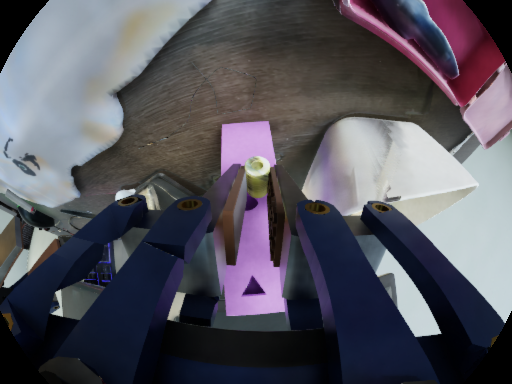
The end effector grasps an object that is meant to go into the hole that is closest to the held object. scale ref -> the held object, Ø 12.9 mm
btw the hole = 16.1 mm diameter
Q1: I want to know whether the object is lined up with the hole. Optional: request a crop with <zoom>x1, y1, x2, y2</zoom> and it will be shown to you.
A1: <zoom>210, 150, 310, 250</zoom>
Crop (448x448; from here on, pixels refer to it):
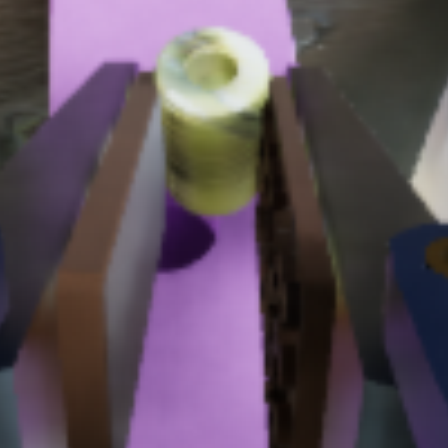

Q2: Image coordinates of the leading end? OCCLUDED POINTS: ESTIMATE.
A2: (212, 176)

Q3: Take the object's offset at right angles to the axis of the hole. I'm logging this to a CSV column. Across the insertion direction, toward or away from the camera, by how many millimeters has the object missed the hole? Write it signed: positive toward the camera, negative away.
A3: -1.9

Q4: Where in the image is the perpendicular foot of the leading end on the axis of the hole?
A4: (159, 192)

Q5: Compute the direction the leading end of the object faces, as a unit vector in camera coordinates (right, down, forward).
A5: [0.01, 0.51, 0.86]

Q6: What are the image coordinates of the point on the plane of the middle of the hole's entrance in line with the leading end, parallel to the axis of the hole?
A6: (212, 202)

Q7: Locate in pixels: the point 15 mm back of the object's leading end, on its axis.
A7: (212, 108)

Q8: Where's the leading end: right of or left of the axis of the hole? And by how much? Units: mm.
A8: right, 7.1 mm

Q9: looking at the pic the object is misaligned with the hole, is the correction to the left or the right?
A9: to the left

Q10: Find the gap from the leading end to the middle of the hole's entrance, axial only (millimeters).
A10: 8.1 mm

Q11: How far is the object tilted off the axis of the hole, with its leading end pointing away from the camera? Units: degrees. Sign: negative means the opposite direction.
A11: -5

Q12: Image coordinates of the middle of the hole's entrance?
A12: (162, 217)
